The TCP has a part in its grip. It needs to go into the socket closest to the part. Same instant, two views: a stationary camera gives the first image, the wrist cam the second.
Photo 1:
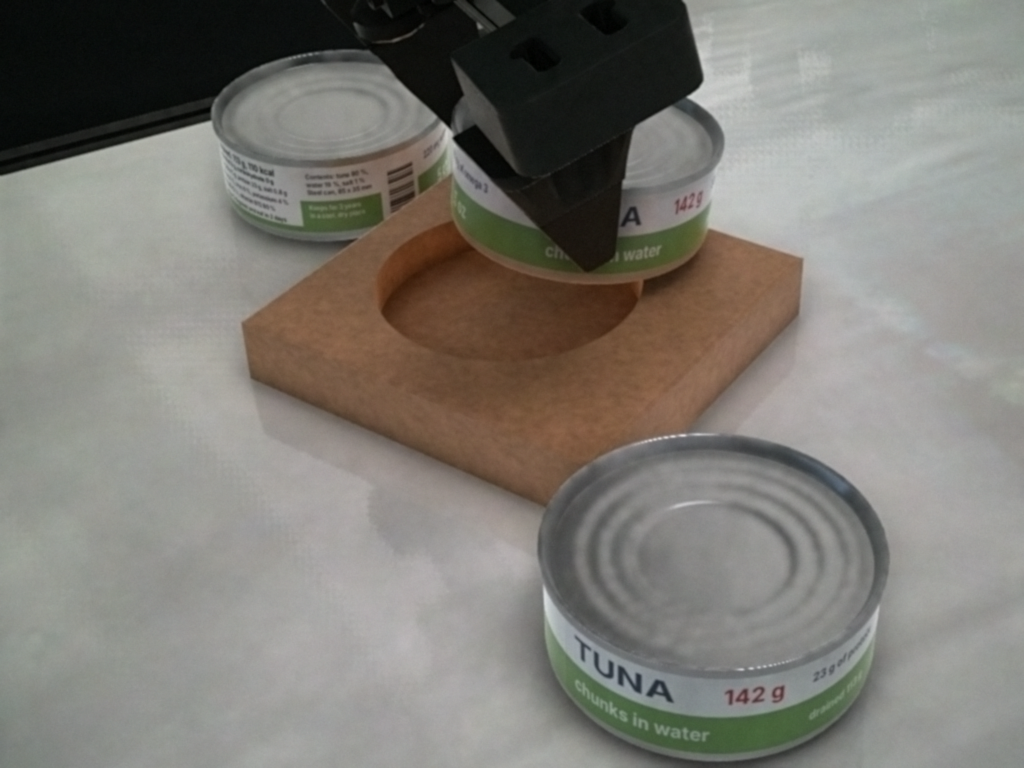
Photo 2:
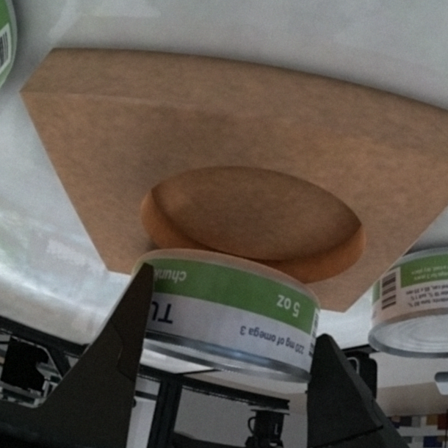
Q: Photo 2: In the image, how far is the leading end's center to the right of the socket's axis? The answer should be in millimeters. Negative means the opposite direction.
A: -5.9

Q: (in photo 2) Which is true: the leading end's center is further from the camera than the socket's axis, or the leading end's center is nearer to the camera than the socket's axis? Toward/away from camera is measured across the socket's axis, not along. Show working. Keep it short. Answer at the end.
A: Photo 2: leading end at [228, 284], socket at [250, 240]
Photo 1: leading end at [578, 223], socket at [508, 281]
Let g be the gap along the axis, d the offset away from photo 2's camera, and s the offset to the right in photo 2
s ≈ -5.9 mm
In photo 2 it looks 21.0 mm out along the axis: 0.88 g + 0.48 d + 0.01 s = 21.0
In photo 1 it looks 23.6 mm across the axis (right is positive): 0.6 d - 0.8 s = 23.6
Solving: g = 6.8 mm, d = 31.5 mm
Final answer: Further

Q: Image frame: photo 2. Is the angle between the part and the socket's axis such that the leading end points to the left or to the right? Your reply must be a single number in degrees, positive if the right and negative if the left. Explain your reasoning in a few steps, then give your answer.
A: Leading end at [228, 284]
30 mm back along its center line: [212, 351]
If it were straight, that would be at [216, 350]
The difference has a component of 4.1 px to the left
At about 2.39 px/mm, that's 4.1 / 2.39 = 1.7 mm
Its rear end leans asin(1.7 / 30) = 3° that way, so its leading end points to the right
Final answer: 3

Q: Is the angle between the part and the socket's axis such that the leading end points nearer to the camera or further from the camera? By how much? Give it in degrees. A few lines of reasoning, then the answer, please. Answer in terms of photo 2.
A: Leading end at [228, 284]
30 mm back along its center line: [212, 351]
If it were straight, that would be at [216, 350]
The difference has a component of 1.6 px further from the camera
At about 0.48 px/mm, that's 1.6 / 0.48 = 3.3 mm
Its rear end leans asin(3.3 / 30) = 6° that way, so its leading end points nearer to the camera
Final answer: Nearer, 6°

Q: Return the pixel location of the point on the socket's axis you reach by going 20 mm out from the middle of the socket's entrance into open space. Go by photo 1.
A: [505, 227]

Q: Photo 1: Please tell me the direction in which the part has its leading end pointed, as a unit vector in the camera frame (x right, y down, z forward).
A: [-0.07, 0.83, 0.56]

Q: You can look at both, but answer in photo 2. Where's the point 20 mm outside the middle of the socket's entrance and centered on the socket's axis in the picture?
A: [242, 289]

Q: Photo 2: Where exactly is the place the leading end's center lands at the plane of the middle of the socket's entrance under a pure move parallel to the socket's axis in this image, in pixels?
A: [230, 271]

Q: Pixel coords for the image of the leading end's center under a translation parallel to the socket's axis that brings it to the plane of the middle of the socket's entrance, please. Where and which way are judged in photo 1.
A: [578, 241]
